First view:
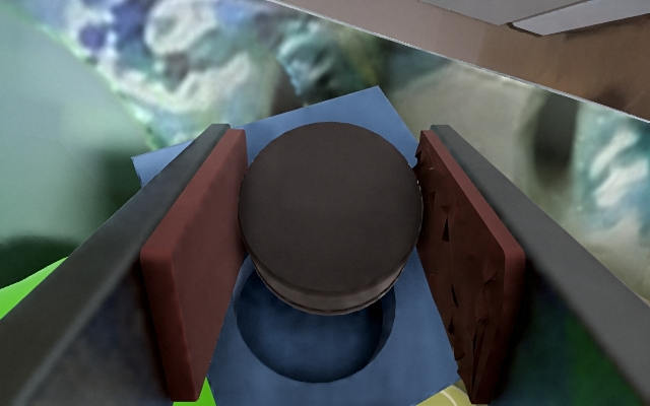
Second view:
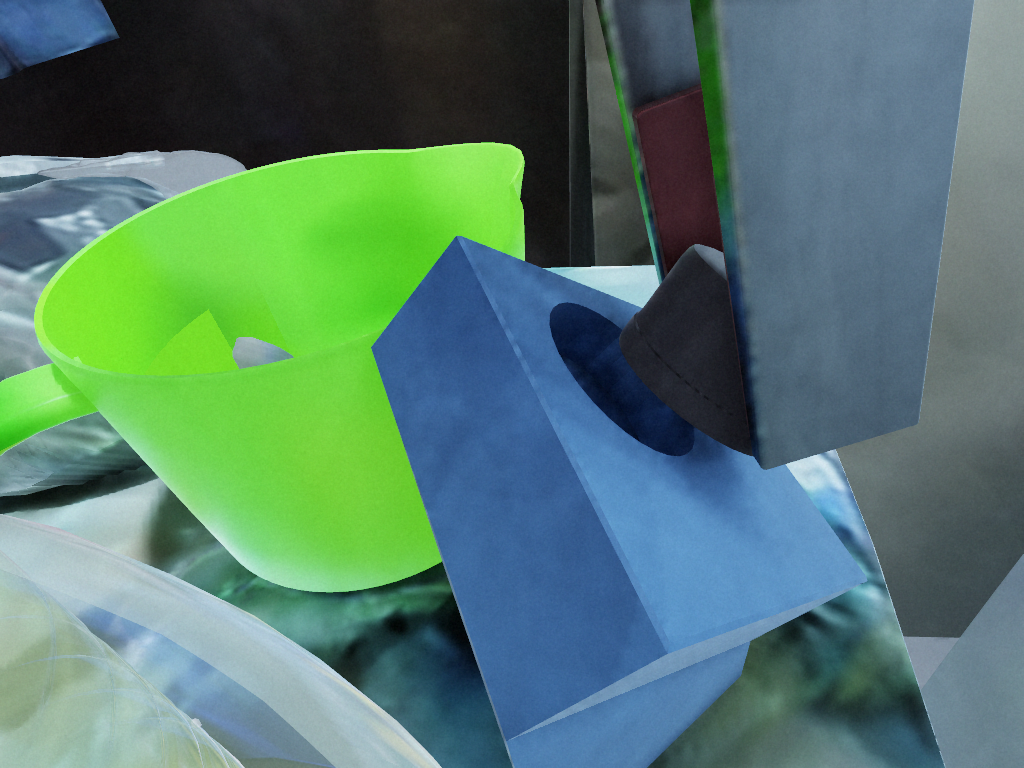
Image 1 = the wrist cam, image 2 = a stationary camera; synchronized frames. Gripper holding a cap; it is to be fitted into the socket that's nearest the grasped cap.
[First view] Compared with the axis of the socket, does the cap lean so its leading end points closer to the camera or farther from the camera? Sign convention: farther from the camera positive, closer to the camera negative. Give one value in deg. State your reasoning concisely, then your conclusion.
Leading end at (329, 235)
20 mm back along its center line: (330, 198)
If it were straight, that would be at (343, 184)
The difference has a component of 15.8 px closer to the camera
At about 4.97 px/mm, that's 15.8 / 4.97 = 3.2 mm
Its back end leans asin(3.2 / 20) = 9° that way, so its leading end points farther from the camera
Final answer: +9
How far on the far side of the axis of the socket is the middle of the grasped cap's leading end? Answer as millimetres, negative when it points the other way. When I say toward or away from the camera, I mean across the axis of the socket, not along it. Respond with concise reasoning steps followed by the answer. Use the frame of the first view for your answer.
The first view: leading end at (329, 235), socket at (316, 295)
The second view: leading end at (697, 389), socket at (624, 374)
Let g be the gap along the axis, d the offset away from the first view's camera, and s the offset to the right in the first view
s ≈ -1.0 mm
In the first view it looks 12.8 mm out along the axis: 0.32 g + 0.95 d + 0.02 s = 12.8
In the second view it looks 7.6 mm out along the axis: 0.93 g + 0.12 d - 0.34 s = 7.6
Solving: g = 6.3 mm, d = 11.4 mm
Final answer: +11.4
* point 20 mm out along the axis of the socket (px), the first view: (327, 259)
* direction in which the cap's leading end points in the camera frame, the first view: [0.00, 0.38, 0.93]
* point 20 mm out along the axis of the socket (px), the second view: (712, 295)
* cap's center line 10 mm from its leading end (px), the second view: (735, 345)
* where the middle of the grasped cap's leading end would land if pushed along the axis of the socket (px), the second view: (671, 410)
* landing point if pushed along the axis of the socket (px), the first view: (325, 247)
